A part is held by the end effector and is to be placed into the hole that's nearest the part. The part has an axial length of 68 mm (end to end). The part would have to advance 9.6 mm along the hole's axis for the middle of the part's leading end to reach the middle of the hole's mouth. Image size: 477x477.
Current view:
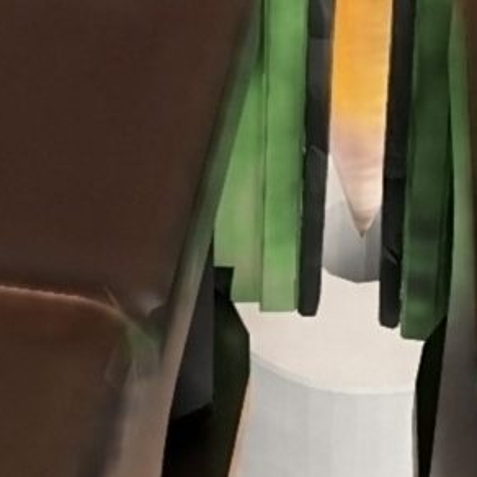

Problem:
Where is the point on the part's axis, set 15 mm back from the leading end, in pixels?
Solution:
[370, 100]
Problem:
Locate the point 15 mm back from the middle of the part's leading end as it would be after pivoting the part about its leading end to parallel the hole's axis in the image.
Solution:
[366, 103]
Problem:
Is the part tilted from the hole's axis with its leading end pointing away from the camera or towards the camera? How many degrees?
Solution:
1° towards
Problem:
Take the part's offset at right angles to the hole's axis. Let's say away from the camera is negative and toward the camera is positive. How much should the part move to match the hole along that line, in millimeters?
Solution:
-7.4 mm
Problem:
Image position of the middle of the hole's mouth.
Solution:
[362, 239]
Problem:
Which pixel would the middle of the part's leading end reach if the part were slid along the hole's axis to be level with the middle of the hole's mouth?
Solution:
[358, 315]
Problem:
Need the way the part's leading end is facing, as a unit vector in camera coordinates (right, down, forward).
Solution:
[0.02, 0.73, 0.69]
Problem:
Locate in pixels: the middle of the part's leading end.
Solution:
[361, 238]
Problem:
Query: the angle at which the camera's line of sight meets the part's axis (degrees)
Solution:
39
